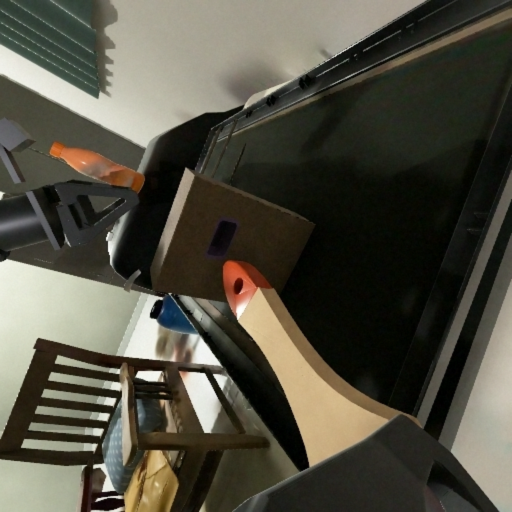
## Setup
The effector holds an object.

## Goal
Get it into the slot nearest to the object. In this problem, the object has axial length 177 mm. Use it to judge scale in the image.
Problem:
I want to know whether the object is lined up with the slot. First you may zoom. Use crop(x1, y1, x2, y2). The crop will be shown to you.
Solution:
crop(140, 180, 360, 400)
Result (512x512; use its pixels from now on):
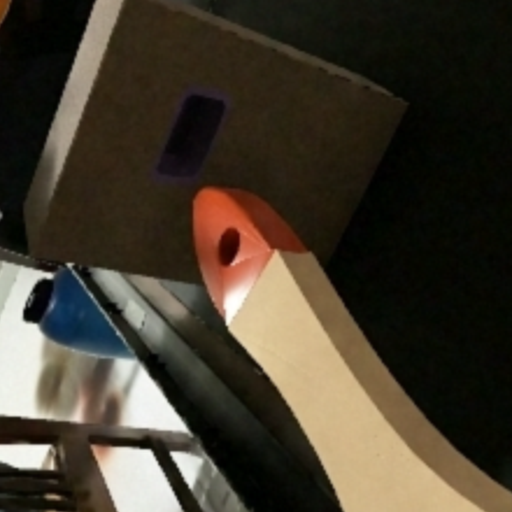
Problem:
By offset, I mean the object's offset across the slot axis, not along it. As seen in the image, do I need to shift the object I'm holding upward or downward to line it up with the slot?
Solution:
upward
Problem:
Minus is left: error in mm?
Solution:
-1.6 mm
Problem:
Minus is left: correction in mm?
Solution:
1.6 mm
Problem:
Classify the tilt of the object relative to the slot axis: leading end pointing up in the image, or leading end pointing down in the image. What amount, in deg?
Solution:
up, 9°
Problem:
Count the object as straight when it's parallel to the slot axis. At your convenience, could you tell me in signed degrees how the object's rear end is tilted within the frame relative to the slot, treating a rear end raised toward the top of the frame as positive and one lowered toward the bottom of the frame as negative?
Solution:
-9°
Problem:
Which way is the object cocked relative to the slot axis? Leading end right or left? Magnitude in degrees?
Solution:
left, 3°
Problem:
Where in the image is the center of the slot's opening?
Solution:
(191, 137)
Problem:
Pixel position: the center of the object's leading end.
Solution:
(209, 195)
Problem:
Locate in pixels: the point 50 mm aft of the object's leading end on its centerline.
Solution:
(302, 343)
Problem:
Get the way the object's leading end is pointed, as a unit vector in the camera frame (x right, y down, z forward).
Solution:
[-0.42, -0.54, 0.73]
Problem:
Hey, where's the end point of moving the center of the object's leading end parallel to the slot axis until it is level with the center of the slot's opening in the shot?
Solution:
(187, 163)
